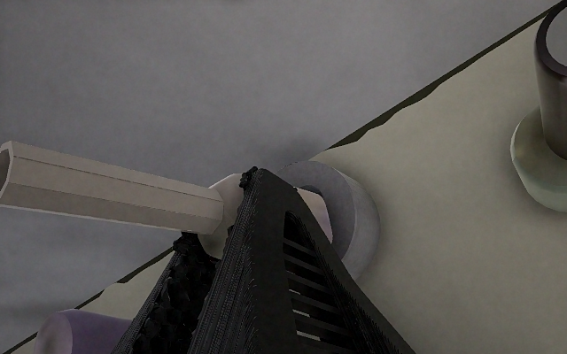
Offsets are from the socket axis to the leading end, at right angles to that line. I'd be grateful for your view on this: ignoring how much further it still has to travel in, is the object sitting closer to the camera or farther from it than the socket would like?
closer

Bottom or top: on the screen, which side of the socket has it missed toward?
bottom

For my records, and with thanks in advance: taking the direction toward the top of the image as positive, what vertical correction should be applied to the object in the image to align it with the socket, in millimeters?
+2.0 mm

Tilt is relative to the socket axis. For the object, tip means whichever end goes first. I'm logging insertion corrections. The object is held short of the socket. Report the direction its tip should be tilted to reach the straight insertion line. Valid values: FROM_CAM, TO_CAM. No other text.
FROM_CAM

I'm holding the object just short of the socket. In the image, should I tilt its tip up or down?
Down

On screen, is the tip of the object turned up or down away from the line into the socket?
up
